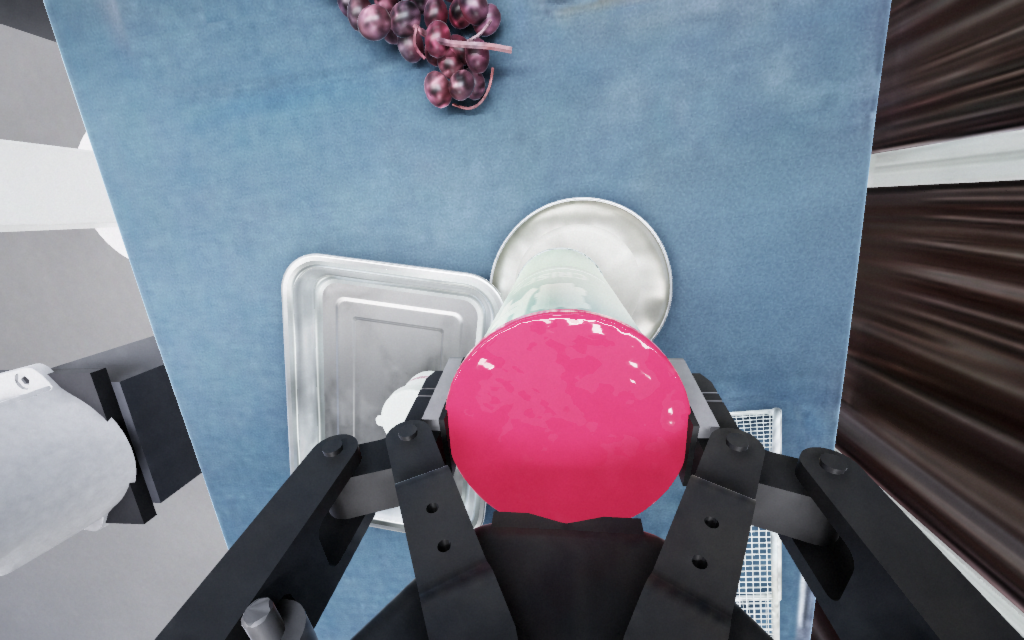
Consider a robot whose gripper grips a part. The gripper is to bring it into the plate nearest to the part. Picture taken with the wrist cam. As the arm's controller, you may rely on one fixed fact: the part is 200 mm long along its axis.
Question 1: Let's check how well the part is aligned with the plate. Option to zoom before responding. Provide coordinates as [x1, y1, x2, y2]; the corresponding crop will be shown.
[360, 130, 700, 470]
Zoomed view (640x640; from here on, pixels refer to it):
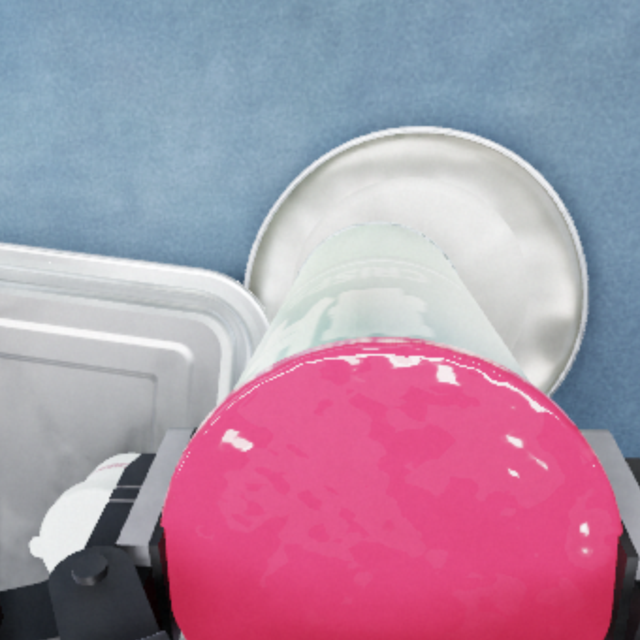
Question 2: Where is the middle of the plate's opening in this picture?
x=412, y=305
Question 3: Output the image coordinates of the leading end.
x=376, y=307
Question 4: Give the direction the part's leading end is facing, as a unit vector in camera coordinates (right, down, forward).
[0.11, -0.26, 0.96]
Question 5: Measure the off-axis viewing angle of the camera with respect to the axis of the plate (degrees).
12°
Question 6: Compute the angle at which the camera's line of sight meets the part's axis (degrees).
11°
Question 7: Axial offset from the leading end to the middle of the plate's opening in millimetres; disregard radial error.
Hard to tell from nearly end-on: about 0 to 10 mm. A side view would settle it.
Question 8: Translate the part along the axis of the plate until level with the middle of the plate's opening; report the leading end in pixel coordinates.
x=376, y=306
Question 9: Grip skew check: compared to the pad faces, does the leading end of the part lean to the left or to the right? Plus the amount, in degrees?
0°
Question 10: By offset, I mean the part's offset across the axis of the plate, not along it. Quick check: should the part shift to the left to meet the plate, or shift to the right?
It should shift to the right.
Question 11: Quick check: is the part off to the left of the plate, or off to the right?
It's off to the left.
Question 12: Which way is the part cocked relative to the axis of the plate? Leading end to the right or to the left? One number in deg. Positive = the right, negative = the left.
0
